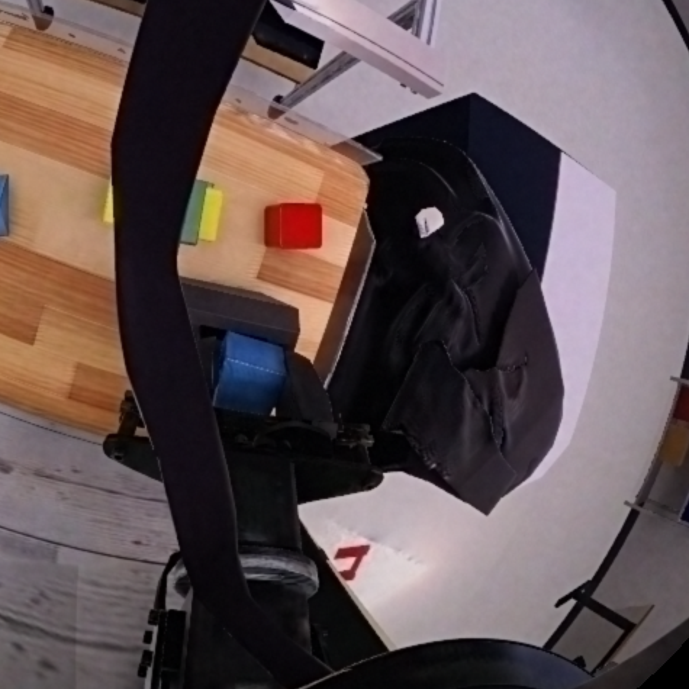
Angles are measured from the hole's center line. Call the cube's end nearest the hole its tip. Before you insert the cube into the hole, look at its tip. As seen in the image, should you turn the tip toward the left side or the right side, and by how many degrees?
The right side, 4 degrees
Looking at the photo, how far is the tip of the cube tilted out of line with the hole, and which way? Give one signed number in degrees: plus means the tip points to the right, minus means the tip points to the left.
-4°
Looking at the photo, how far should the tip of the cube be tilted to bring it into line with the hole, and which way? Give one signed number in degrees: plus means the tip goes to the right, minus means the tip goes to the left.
4°
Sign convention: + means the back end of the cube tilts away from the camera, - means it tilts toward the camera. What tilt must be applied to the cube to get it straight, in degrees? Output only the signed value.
+9
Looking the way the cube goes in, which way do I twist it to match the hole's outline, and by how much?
Counterclockwise, 8°
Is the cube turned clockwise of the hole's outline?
Yes.
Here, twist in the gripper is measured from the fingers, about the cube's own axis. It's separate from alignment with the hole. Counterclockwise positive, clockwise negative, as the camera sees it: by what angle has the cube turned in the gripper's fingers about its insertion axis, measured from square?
-9°
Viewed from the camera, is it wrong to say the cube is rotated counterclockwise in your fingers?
Yes
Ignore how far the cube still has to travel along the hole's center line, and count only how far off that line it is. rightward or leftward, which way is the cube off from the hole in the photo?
rightward
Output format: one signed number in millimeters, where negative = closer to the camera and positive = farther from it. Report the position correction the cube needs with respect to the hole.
2.1
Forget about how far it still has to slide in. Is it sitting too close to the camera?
Yes
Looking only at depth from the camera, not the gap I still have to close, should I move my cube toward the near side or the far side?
Toward the far side.
